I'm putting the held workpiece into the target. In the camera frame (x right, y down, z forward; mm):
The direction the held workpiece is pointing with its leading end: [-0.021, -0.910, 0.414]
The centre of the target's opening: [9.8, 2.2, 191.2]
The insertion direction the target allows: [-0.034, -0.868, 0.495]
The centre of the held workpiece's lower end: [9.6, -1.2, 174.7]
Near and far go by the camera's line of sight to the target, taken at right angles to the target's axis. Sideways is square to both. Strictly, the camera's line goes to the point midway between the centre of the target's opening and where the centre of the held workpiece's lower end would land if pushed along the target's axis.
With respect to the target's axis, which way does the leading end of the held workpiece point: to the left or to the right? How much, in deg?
Right, 1 deg

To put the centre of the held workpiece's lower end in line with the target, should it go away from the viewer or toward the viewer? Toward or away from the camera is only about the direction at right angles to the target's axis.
Away

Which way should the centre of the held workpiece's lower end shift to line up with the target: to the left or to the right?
Left

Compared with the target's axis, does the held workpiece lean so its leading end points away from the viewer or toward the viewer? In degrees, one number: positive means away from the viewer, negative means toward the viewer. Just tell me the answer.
-5
